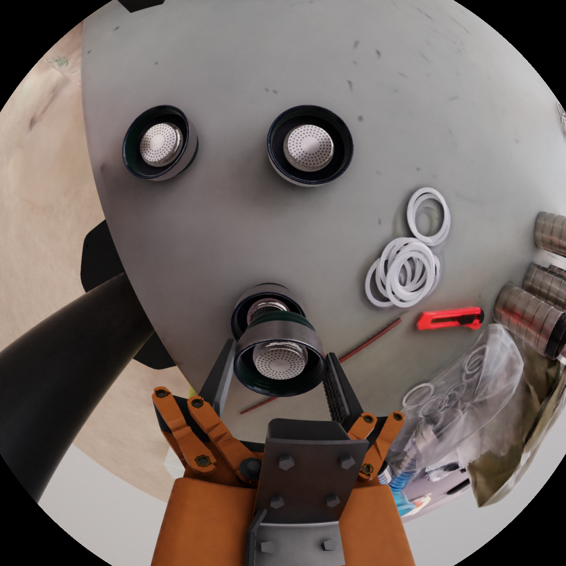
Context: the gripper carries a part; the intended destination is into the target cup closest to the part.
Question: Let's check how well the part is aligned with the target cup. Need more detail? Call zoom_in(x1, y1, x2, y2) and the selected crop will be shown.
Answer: zoom_in(170, 260, 340, 430)
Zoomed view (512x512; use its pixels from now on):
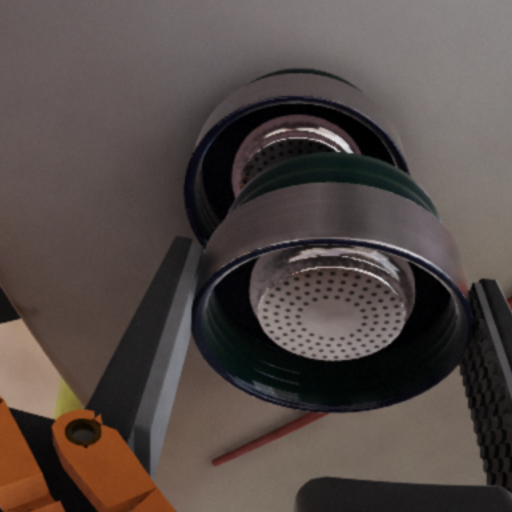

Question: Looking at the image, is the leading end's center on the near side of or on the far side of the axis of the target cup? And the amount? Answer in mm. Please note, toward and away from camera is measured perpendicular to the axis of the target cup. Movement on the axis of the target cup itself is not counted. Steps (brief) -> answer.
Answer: Leading end at (333, 235), target cup at (297, 203)
Gap along the axis ≈ 13.7 mm
Pushed straight in, it lands at (332, 211)
Its miss has a component of 7.6 px to the far side
Scale that way ≈ 2.9 px/mm
Offset = 7.6 / 2.9 = 2.6 mm
Answer: Far side, 2.6 mm

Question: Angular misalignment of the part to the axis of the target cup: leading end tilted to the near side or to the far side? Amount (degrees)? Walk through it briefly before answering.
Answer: If it were straight, the part would be seen about 33° from end-on
It's seen about 43° from end-on
Its tail end leans 43 - 33 = 10° to the far side, so its leading end points to the near side
Answer: Near side, 10 degrees

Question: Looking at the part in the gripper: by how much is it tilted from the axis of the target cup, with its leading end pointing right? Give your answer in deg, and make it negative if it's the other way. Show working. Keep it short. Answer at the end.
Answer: Leading end at (333, 235)
30 mm back along its center line: (331, 318)
If it were straight, that would be at (336, 302)
The difference has a component of 4.7 px left
At about 4.1 px/mm, that's 4.7 / 4.1 = 1.1 mm
Its tail end leans asin(1.1 / 30) = 2° that way, so its leading end points right
Answer: 2

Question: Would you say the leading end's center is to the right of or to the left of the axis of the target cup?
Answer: Right

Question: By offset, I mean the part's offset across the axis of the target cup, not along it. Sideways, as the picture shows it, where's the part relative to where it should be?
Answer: Too far right

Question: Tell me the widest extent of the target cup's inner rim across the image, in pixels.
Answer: 217 px

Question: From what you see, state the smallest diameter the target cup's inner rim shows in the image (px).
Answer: 187 px

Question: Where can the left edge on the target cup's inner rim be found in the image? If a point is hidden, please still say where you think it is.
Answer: (188, 201)

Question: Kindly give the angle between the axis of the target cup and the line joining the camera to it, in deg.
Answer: 30 degrees
